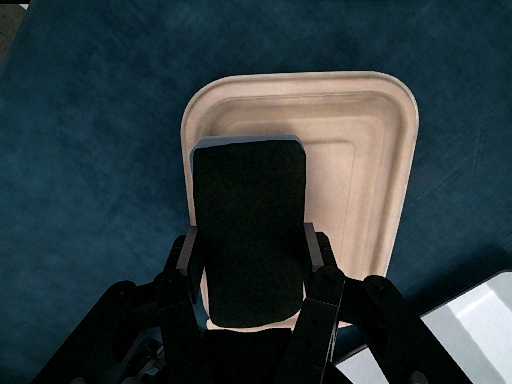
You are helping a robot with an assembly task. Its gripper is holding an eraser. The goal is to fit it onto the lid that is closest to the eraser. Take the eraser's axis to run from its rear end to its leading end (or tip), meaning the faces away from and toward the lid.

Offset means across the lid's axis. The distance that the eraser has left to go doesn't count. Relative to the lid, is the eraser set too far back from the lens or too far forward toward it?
Too far forward toward the lens, 13.9 mm.

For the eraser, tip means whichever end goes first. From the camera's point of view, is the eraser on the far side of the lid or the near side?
The near side

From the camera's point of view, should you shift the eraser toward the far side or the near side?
The far side

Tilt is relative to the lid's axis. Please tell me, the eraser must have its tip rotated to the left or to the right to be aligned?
To the left.

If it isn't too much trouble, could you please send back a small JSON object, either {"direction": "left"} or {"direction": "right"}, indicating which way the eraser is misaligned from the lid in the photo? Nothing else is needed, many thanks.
{"direction": "left"}

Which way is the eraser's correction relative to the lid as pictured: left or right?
Right
